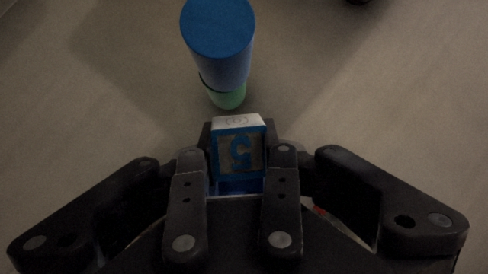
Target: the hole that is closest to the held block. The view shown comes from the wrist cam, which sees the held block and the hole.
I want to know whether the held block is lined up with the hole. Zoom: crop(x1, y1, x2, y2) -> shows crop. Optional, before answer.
crop(140, 50, 310, 220)
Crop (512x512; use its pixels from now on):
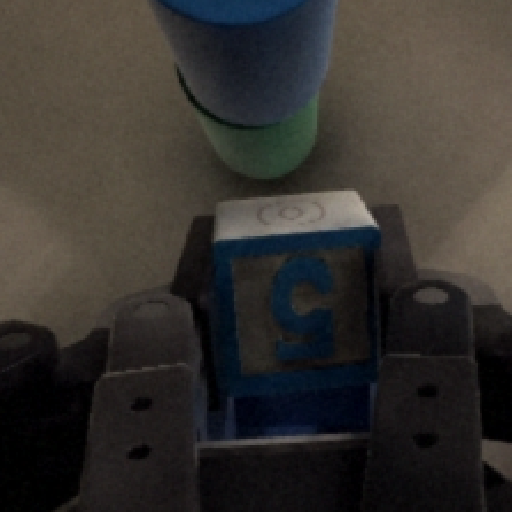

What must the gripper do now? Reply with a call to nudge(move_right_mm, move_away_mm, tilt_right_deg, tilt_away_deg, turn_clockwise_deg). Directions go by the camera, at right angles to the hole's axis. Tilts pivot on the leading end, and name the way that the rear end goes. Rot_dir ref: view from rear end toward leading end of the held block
nudge(-0.3, 2.6, 3, -13, 4)

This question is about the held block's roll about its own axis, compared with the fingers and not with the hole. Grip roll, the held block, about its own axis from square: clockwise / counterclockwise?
counterclockwise

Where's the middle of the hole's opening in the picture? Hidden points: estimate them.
(301, 409)

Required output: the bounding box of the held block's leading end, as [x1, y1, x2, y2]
[227, 324, 388, 399]

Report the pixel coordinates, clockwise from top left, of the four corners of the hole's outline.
(231, 365), (370, 361), (383, 460), (221, 465)

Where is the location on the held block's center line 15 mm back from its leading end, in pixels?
(295, 286)

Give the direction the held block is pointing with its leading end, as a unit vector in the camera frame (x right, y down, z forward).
[0.07, 0.95, 0.30]

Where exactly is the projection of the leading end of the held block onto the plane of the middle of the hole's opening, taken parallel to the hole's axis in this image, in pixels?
(303, 417)

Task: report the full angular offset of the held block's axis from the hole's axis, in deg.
13
